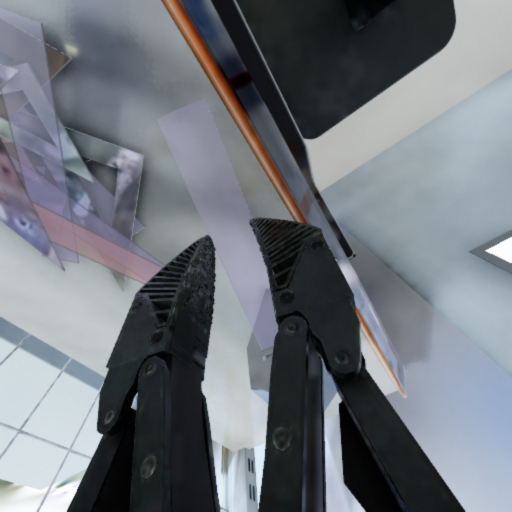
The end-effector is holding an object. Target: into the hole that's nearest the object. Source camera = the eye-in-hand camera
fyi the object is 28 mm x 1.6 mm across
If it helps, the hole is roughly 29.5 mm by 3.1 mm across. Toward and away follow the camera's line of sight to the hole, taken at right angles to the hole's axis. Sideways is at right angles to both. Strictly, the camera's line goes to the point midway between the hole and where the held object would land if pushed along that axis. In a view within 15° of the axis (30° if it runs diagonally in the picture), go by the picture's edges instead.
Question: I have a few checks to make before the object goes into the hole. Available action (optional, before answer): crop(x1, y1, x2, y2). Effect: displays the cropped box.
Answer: crop(170, 220, 360, 410)
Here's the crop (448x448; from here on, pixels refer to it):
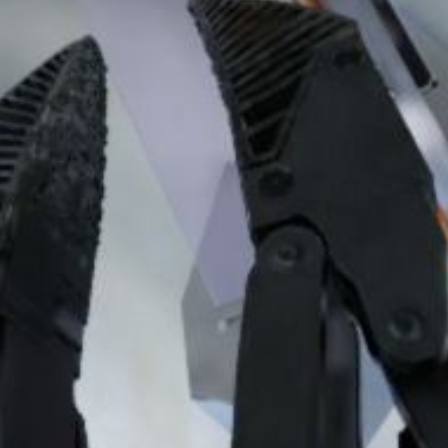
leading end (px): (260, 292)
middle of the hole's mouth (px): (264, 303)
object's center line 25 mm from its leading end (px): (232, 228)
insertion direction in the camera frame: [0.53, 0.72, 0.44]
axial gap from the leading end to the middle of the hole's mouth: 0.0074 m
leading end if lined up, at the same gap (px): (253, 290)
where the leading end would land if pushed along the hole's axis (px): (271, 305)
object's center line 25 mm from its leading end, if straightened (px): (218, 244)
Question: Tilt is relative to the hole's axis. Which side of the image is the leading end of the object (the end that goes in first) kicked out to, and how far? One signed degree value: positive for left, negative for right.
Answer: 15°
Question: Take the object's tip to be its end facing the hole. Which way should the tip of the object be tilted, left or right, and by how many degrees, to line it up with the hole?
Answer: Right, 15 degrees
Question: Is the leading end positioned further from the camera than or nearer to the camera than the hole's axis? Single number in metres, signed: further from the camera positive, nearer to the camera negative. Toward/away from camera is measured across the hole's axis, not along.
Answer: -0.0027
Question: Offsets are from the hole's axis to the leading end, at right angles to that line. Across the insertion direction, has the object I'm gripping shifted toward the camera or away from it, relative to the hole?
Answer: It has shifted toward the camera.
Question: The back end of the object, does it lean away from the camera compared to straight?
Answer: Yes
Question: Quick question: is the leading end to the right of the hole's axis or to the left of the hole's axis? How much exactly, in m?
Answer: 0.0011 m right
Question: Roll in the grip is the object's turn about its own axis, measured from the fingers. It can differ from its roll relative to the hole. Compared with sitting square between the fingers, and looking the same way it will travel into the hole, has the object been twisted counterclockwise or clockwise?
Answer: counterclockwise
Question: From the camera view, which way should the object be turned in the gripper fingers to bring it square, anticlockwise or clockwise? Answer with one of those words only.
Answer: clockwise
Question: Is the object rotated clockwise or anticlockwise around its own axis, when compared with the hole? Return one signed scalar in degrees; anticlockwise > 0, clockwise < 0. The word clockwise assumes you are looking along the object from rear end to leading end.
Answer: 1
